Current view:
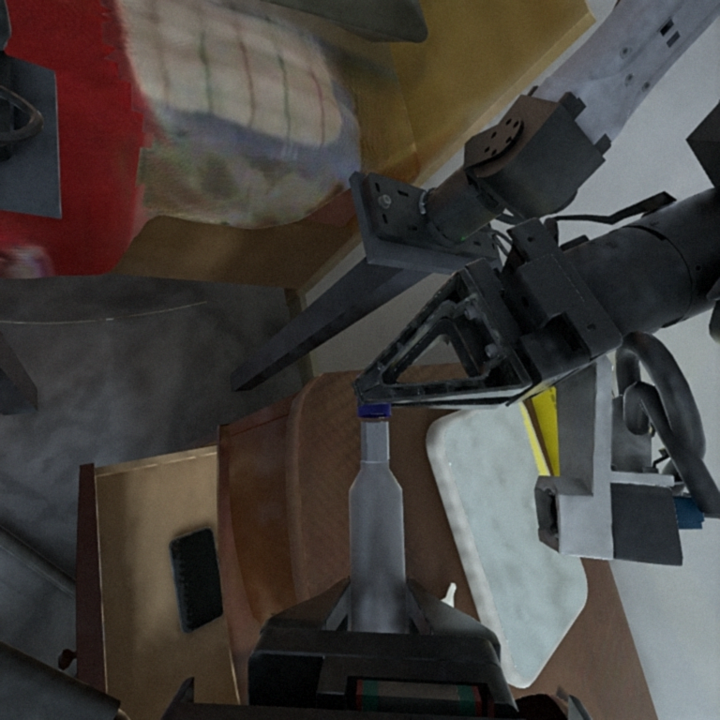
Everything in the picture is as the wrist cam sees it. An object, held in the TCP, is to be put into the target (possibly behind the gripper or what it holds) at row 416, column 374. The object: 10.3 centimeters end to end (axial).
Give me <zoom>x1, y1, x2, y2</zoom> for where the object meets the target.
<zoom>310, 390, 450, 530</zoom>
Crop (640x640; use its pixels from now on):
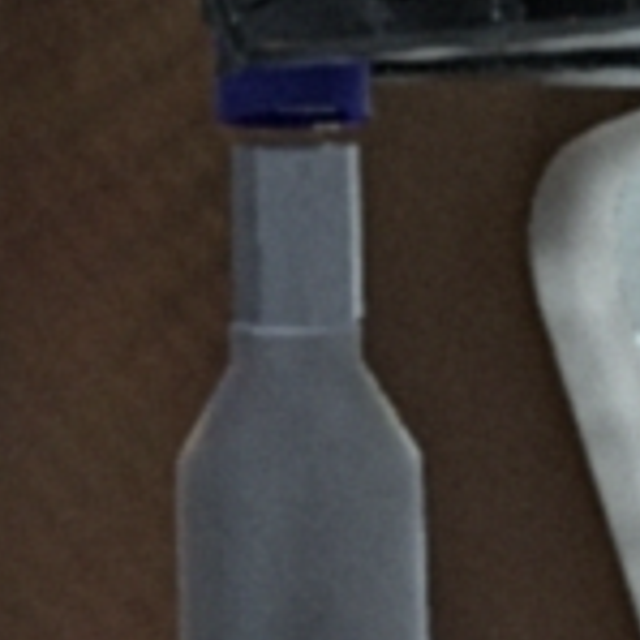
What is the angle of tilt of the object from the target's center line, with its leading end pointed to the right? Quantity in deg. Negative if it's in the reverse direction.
0
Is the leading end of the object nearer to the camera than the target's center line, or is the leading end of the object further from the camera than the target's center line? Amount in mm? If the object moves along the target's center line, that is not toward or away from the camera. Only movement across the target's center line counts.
Hard to tell from this view: somewhere between 16.0 mm nearer and 0.0 mm. A closer look or another angle would help.
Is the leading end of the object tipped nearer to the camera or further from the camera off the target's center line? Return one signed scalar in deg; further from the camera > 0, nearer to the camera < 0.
-9
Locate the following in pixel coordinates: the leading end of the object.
x=294, y=145
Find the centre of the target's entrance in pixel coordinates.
x=292, y=119
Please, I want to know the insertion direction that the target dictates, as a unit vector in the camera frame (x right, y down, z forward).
[-0.02, -0.96, 0.28]
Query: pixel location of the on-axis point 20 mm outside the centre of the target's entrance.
x=297, y=298
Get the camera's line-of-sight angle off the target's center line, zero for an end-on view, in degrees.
83°
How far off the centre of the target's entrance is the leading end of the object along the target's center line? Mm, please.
4.1 mm
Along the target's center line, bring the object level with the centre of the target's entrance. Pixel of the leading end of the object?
x=293, y=107
